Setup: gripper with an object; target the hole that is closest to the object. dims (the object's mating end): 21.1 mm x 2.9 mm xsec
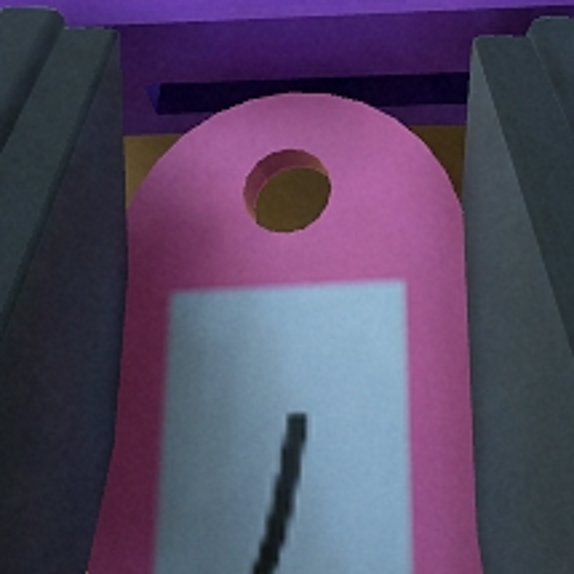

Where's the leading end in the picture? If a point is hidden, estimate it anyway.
(293, 102)
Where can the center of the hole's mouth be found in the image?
(320, 93)
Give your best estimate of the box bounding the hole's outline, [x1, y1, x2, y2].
[142, 70, 497, 114]
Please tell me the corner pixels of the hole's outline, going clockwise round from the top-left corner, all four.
(142, 84), (497, 70), (497, 102), (157, 114)
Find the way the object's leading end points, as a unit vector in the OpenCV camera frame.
[0.02, -0.88, 0.47]
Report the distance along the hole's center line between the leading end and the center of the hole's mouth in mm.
1.6 mm
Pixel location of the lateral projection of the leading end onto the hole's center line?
(320, 116)
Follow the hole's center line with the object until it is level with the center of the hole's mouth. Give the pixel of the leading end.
(294, 79)
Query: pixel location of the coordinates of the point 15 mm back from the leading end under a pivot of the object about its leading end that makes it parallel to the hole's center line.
(287, 336)
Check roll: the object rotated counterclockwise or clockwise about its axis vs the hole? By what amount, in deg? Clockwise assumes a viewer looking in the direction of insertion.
5° counterclockwise
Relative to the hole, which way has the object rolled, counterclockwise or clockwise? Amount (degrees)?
5° counterclockwise
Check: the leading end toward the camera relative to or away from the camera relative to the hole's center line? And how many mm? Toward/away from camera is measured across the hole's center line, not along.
1.8 mm toward
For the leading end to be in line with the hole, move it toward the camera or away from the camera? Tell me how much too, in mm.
1.8 mm away
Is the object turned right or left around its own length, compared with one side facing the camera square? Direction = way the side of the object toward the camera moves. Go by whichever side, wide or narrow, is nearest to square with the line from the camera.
left
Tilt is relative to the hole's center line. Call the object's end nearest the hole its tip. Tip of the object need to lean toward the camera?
No
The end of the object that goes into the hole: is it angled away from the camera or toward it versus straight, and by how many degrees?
Toward the camera, 2°
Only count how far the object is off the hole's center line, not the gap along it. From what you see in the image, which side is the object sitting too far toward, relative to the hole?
The left
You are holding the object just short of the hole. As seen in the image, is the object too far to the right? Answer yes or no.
No
